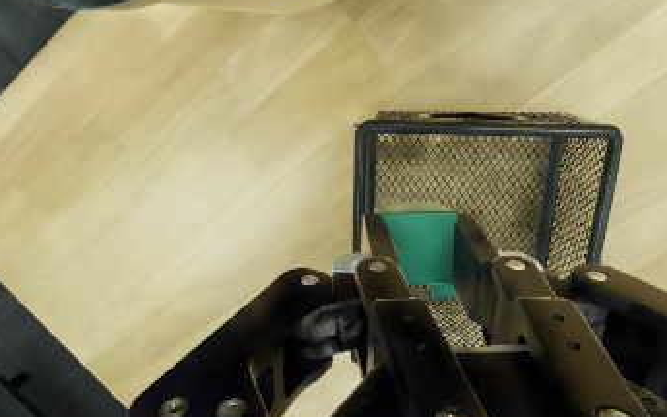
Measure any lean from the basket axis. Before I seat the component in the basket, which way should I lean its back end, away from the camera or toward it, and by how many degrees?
Away from the camera, by 6 degrees.

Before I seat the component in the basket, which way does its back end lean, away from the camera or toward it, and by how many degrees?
Toward the camera, by 6 degrees.

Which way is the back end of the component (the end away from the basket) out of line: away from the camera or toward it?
Toward it

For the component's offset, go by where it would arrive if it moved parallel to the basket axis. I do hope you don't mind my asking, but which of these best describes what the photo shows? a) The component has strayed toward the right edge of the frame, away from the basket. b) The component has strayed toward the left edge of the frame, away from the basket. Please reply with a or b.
b

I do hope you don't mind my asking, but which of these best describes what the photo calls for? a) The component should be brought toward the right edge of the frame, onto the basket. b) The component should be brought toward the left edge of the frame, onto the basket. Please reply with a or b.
a

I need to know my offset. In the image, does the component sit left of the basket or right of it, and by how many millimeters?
Left of it, 23 mm

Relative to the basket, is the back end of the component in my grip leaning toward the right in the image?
Yes

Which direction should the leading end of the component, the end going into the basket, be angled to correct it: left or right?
right

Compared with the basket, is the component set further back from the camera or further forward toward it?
Further forward

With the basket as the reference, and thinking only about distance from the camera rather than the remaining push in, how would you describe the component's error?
Closer to the camera than the target
